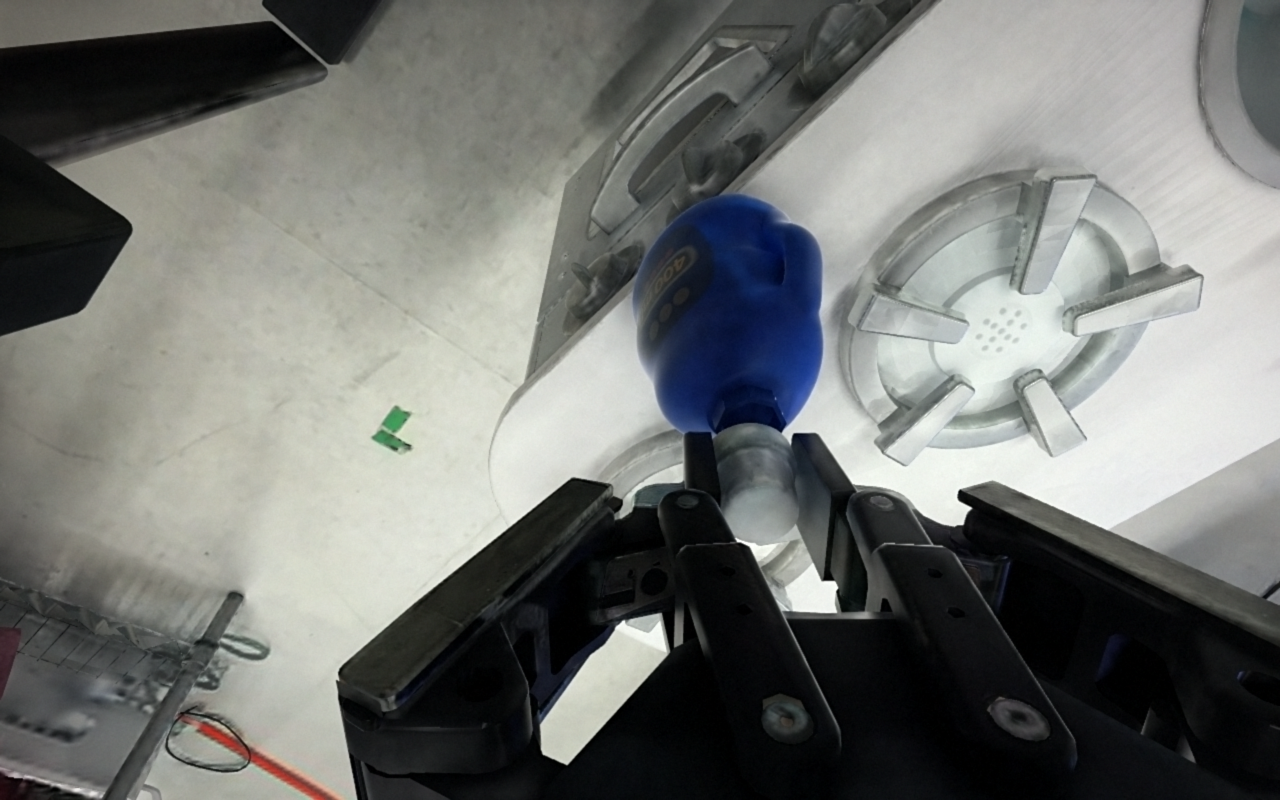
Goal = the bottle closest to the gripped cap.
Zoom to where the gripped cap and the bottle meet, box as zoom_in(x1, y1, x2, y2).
zoom_in(610, 390, 820, 600)
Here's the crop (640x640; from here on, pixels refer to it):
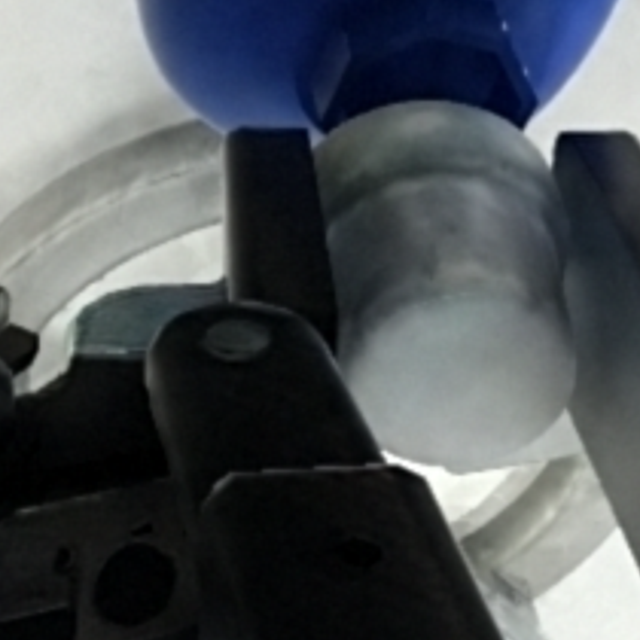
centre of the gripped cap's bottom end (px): (418, 214)
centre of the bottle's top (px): (429, 114)
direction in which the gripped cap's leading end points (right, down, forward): [0.01, -0.48, 0.88]
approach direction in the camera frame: [-0.04, -0.56, 0.82]
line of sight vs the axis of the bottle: 38.7 degrees
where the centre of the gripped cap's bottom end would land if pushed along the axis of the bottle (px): (407, 175)
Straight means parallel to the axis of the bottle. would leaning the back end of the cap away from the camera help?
yes
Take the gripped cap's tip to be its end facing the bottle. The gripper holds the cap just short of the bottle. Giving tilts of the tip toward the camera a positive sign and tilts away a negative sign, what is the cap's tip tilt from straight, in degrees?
-6.3°
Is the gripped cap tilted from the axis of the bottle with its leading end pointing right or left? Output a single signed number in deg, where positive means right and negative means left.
+0.6
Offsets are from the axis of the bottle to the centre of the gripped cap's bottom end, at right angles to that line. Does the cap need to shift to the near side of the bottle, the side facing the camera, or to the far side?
near
